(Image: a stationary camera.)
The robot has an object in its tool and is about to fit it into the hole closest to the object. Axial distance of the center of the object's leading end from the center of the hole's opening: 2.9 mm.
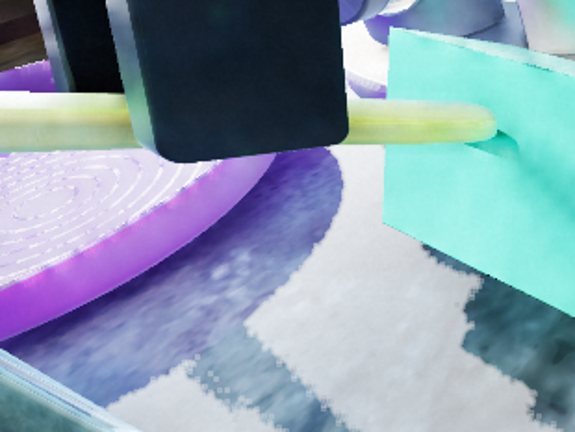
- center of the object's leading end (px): [482, 116]
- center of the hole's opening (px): [482, 136]
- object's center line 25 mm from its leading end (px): [374, 118]
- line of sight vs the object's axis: 46°
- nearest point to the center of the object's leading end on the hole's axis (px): [471, 137]
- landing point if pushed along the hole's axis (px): [493, 117]
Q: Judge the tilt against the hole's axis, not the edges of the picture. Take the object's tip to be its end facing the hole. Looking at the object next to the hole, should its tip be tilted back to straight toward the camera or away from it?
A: Its tip should be tilted back toward the camera.
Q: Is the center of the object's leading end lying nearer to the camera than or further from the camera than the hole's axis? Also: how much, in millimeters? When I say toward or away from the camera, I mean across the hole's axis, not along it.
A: 4.0 mm nearer
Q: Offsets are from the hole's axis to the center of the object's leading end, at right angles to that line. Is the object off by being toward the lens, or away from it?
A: Toward the lens, 4.0 mm.
